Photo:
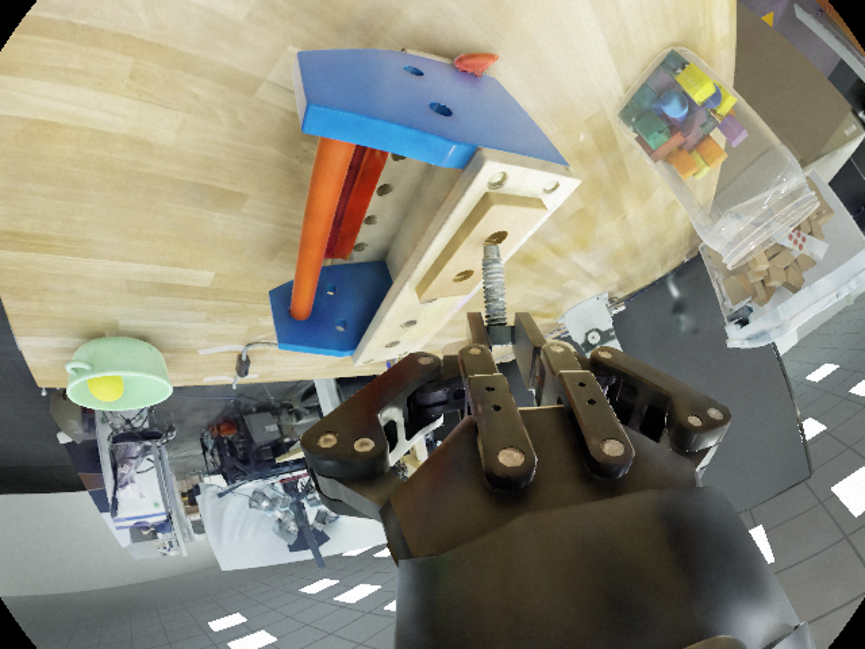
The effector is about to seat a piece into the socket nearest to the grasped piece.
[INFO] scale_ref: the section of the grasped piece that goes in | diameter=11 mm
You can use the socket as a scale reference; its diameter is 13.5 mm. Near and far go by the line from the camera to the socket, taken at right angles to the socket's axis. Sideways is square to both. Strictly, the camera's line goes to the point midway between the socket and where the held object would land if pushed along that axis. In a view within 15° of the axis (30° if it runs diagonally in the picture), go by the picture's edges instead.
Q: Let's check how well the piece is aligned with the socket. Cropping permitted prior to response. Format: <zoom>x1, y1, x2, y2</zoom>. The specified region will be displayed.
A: <zoom>420, 190, 560, 330</zoom>
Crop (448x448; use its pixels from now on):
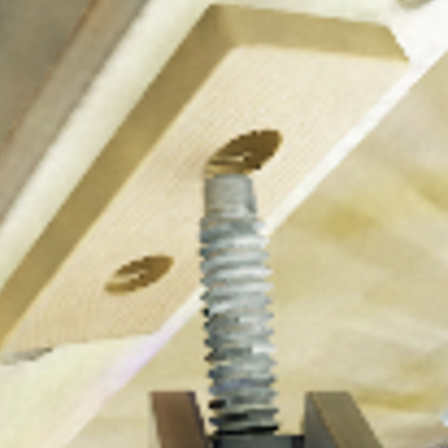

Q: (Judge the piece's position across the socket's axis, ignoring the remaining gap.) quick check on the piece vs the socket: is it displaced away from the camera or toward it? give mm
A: toward the camera, 2.4 mm

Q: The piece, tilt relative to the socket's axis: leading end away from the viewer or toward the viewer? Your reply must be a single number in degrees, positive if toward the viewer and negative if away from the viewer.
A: 6

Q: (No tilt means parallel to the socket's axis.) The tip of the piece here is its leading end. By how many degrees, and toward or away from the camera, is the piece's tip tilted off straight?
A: 6 degrees, toward the camera.

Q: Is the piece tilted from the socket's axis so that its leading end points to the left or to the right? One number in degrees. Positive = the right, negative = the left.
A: 21

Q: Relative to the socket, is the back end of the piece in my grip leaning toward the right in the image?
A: No
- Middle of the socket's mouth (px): (245, 154)
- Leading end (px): (227, 179)
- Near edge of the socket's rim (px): (236, 137)
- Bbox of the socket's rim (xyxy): [207, 129, 283, 179]
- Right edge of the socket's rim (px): (282, 136)
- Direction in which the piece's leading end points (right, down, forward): [-0.04, -0.99, 0.10]
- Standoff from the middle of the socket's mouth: 3.8 mm
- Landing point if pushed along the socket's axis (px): (218, 161)
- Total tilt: 22 deg
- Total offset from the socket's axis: 5.1 mm
